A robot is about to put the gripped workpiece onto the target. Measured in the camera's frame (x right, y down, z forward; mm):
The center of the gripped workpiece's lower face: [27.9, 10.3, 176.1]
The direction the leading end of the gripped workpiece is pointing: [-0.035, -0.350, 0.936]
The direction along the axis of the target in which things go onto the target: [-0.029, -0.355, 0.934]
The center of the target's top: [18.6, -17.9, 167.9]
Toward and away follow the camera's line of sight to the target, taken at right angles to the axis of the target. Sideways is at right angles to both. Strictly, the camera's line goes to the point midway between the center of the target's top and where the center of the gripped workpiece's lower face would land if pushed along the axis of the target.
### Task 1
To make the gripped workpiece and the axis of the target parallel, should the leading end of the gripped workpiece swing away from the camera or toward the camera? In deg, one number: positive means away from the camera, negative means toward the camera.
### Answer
-0.2
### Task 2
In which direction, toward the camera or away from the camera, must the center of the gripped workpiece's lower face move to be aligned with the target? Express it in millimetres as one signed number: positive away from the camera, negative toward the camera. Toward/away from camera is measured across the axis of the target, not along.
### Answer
-30.3
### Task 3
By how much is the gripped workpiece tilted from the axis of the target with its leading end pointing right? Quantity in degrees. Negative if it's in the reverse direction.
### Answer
-0.5
